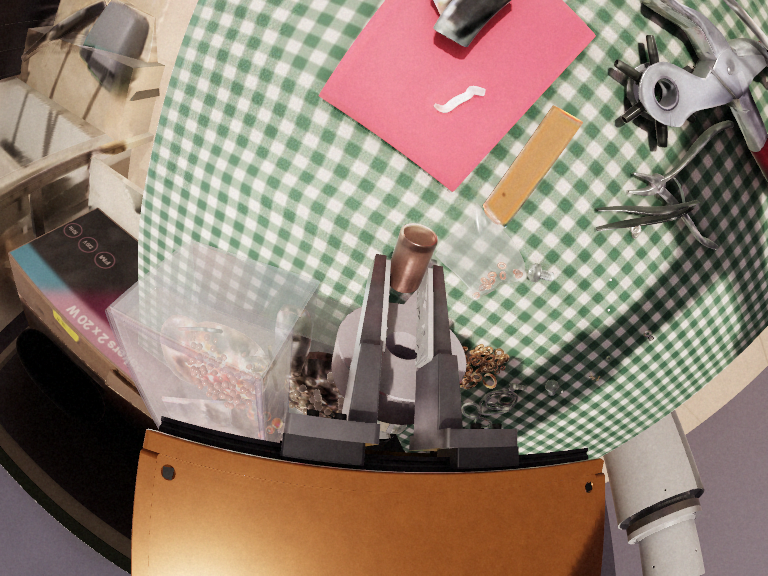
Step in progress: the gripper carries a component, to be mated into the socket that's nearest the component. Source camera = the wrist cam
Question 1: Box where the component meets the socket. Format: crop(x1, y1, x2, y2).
crop(270, 180, 500, 410)
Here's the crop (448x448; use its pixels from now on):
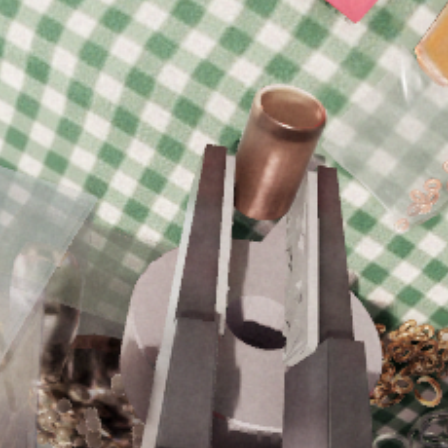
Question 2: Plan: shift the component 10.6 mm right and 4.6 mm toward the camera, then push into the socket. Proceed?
Not yet. Swing the component's tail end 2° left and 9° away from the camera, pivoting on its leading end. Then make that move, and slide it straight in.
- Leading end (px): (257, 198)
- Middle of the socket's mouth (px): (261, 321)
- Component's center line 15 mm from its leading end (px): (276, 147)
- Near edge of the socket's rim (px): (253, 347)
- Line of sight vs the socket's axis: 47°
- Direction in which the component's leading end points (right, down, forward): [-0.22, 0.69, 0.69]
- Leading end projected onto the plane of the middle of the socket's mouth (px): (225, 294)
